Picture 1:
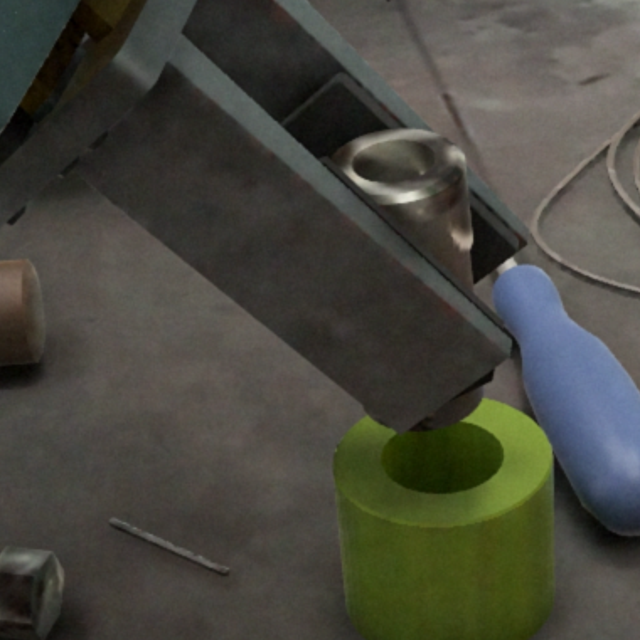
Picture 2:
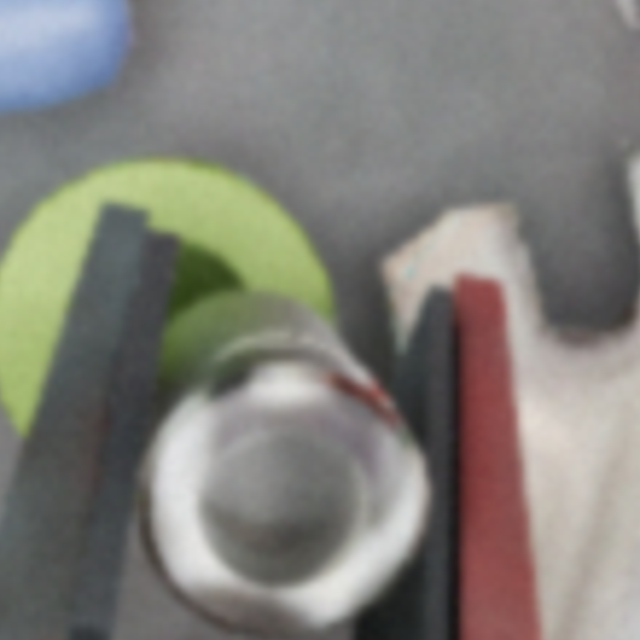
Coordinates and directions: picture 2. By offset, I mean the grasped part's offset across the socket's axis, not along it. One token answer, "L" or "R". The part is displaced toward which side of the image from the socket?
R
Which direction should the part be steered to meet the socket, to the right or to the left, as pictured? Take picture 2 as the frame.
It should be steered to the left.
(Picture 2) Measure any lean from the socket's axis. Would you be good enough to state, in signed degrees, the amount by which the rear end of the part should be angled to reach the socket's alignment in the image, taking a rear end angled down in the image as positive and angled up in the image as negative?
-3°
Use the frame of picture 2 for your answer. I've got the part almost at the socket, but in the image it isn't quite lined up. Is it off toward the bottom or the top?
bottom
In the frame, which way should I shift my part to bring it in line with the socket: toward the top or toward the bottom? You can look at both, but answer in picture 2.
top
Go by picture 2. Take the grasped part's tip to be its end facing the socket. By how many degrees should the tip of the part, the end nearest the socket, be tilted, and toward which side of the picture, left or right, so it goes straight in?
2° to the right
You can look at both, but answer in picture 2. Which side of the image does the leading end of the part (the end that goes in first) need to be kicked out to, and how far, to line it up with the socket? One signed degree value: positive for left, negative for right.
-2°
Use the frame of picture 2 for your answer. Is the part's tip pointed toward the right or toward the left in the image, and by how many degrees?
Toward the left, 2°
